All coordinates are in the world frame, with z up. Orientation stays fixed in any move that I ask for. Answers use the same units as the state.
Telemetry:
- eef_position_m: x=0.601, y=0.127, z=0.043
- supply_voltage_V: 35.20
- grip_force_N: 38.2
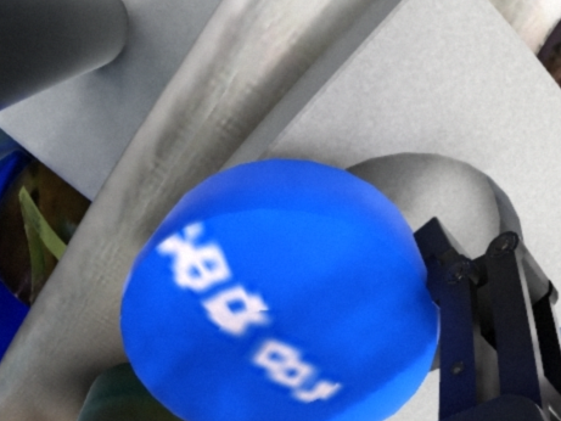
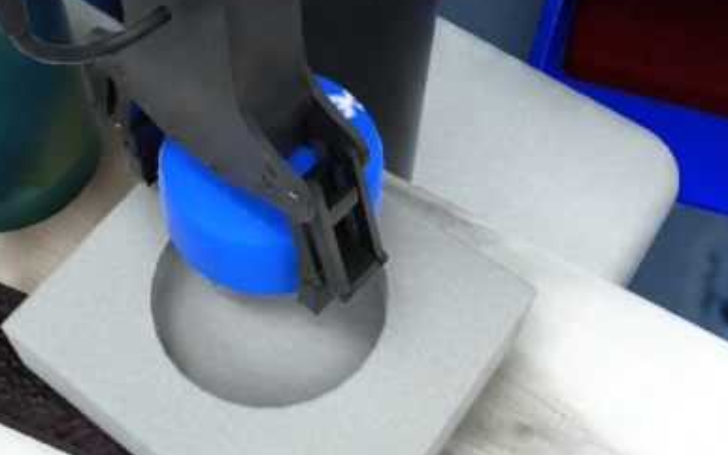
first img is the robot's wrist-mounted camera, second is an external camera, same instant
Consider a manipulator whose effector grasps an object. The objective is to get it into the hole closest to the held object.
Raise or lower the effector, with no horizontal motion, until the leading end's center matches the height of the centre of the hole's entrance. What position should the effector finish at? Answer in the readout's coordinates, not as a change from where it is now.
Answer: x=0.601, y=0.127, z=0.039
